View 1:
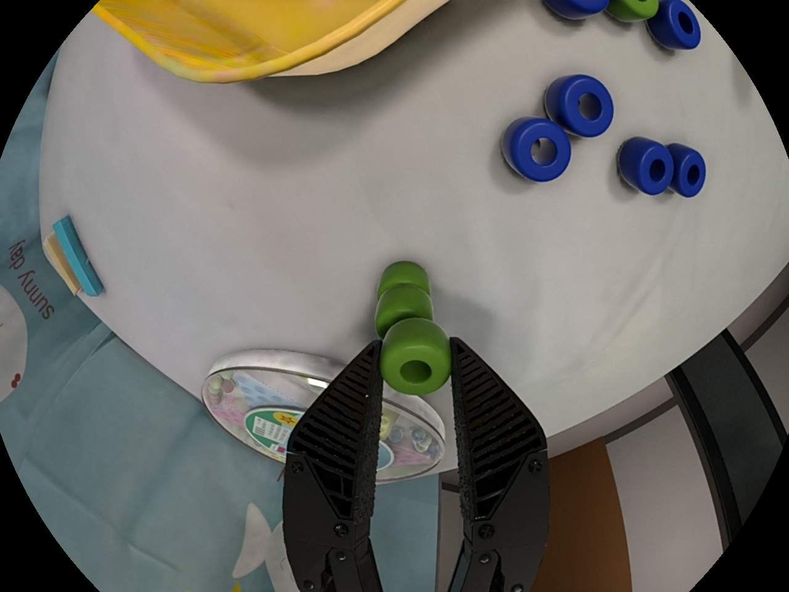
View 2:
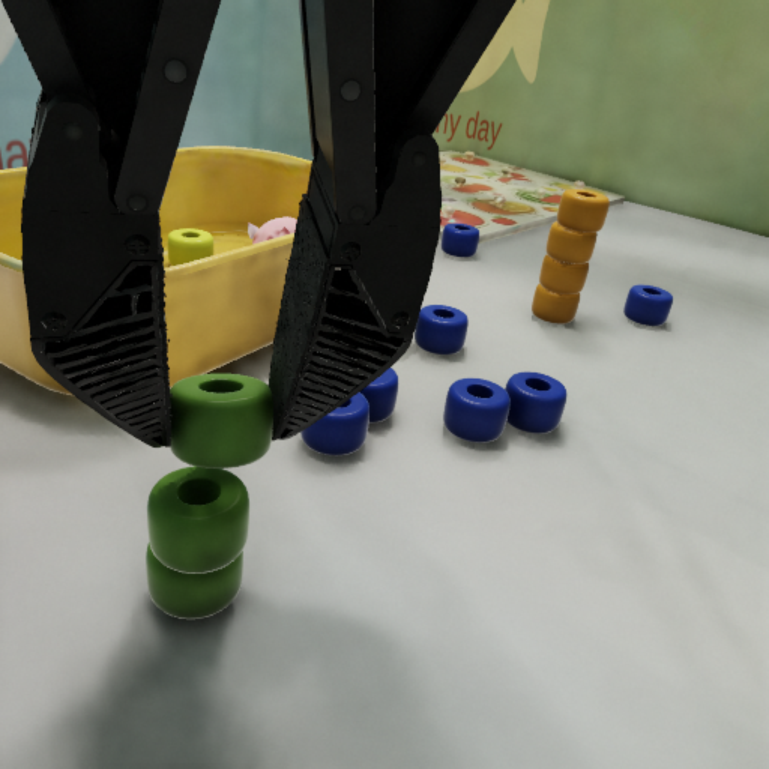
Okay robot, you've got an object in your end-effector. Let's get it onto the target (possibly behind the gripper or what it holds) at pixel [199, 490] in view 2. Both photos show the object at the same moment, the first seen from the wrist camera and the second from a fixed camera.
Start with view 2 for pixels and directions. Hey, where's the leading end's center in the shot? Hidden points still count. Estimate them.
(221, 451)
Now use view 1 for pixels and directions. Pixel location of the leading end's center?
(416, 342)
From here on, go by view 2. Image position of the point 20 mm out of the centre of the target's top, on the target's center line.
(198, 430)
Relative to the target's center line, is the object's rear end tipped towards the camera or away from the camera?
Away
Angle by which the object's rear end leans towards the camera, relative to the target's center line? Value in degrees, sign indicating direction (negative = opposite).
-11.7
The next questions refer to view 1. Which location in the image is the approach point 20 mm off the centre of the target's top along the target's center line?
(400, 365)
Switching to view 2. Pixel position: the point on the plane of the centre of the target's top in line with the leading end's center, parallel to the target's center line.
(220, 481)
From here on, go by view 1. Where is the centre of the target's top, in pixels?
(403, 330)
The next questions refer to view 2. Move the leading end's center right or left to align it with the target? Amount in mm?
5.9 mm left
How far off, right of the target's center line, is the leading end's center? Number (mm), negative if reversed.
5.9
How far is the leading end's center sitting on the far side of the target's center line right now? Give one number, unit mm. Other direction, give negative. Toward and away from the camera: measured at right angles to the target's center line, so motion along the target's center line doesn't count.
3.9
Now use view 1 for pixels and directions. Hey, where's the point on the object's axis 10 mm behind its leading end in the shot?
(416, 357)
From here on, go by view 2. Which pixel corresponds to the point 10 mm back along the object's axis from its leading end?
(221, 417)
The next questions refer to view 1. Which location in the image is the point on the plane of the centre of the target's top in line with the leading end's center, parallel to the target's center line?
(417, 325)
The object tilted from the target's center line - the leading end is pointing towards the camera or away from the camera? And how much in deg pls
11.7° away
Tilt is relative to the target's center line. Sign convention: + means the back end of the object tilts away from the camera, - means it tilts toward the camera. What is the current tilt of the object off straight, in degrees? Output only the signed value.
-11.7
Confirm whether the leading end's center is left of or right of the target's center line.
Right
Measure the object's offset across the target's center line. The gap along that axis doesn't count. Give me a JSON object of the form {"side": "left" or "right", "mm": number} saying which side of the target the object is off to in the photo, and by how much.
{"side": "right", "mm": 6.0}
